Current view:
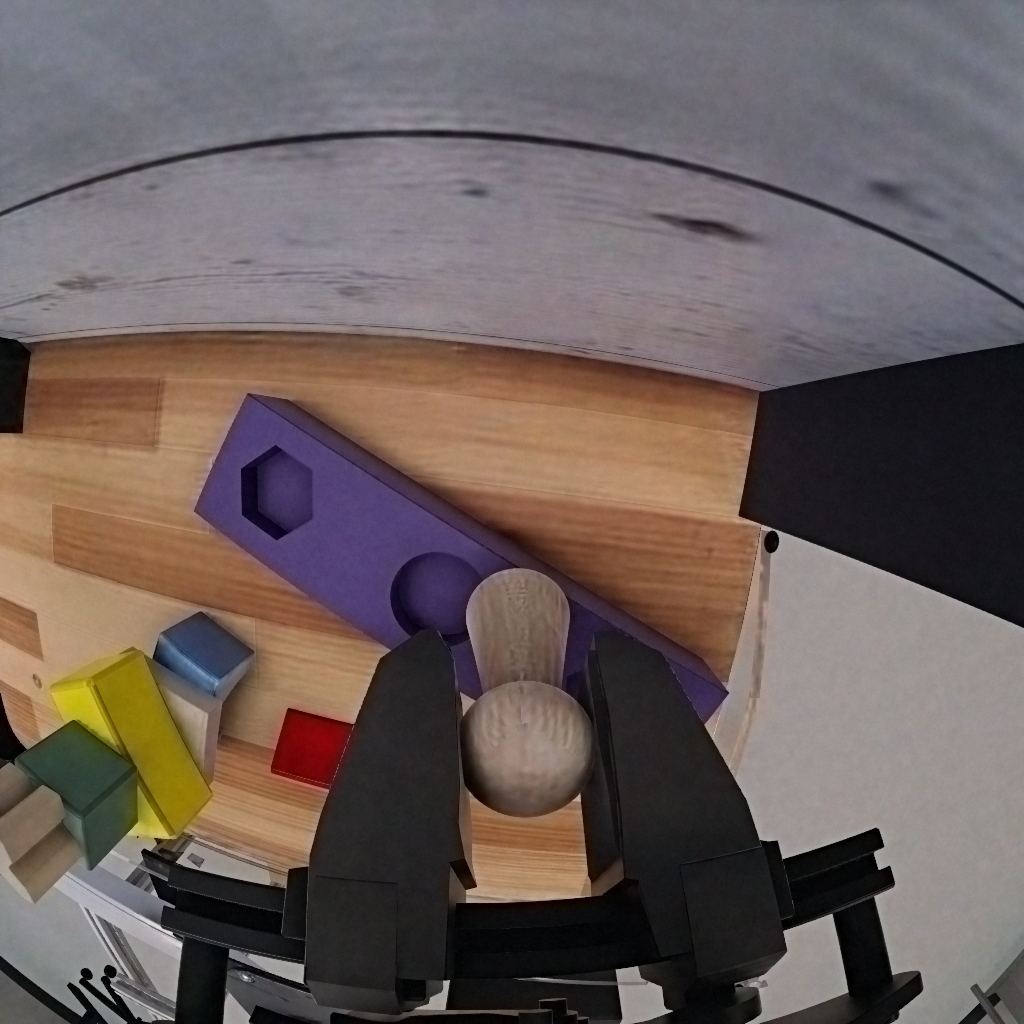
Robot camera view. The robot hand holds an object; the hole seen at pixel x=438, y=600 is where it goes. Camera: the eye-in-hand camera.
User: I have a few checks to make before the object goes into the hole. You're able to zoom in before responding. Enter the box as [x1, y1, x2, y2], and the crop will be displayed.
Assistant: [350, 480, 790, 920]
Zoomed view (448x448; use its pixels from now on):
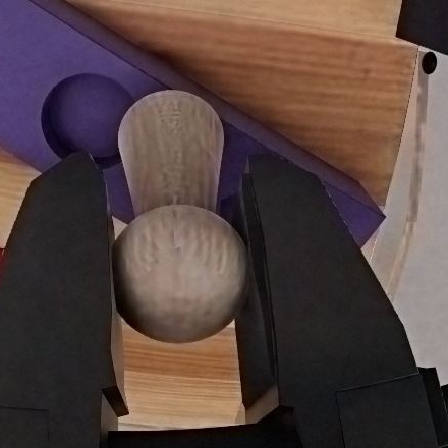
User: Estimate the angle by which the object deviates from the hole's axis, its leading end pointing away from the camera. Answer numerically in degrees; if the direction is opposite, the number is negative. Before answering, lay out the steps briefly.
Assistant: Leading end at [171, 138]
50 mm back along its center line: [178, 273]
If it were straight, that would be at [163, 254]
The difference has a component of 14.6 px farther from the camera
At about 6.01 px/mm, that's 14.6 / 6.01 = 2.4 mm
Its tail end leans asin(2.4 / 50) = 3° that way, so its leading end points closer to the camera
Answer: -3
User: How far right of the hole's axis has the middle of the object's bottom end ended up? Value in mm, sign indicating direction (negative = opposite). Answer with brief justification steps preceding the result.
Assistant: Leading end at [171, 138], hole at [90, 123]
Gap along the axis ≈ 25.8 mm
Pushed straight in, it lands at [172, 108]
Its miss has a component of 74.0 px right
Scale that way ≈ 3.62 px/mm
Offset = 74.0 / 3.62 = 20.4 mm
Answer: +20.4
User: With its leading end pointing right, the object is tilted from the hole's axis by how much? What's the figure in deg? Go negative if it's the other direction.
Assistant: -4
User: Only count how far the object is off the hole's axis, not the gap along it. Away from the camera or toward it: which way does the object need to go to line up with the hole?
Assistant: away
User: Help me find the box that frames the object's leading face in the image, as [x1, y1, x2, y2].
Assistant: [118, 88, 223, 185]
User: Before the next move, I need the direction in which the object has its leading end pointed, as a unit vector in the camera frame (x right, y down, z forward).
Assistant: [-0.01, -0.19, 0.98]
